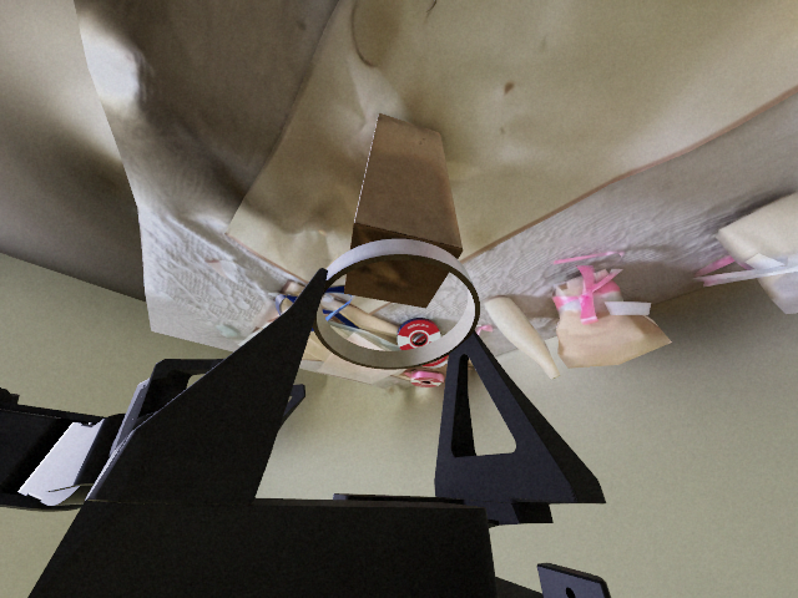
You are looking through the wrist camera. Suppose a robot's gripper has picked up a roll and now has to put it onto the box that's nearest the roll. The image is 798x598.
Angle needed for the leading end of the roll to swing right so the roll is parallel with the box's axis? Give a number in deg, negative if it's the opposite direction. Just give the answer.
5

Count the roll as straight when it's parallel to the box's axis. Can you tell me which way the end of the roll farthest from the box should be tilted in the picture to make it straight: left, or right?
Left

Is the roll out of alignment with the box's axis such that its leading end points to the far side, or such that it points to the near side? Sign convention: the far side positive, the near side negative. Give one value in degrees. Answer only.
11

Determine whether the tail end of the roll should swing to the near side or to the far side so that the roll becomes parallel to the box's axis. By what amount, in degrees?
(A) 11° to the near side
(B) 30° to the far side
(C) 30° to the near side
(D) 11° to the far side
D

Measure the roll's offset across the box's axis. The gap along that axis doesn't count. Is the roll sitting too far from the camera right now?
No

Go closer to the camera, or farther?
Farther.

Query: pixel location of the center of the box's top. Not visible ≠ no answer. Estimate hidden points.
(396, 274)

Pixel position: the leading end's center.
(395, 308)

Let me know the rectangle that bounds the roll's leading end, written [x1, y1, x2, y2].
[316, 238, 473, 353]

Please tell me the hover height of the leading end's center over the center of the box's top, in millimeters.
34.1 mm

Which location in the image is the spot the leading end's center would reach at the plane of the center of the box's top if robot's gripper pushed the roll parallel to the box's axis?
(397, 262)

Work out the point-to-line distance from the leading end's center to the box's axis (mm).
11.5 mm
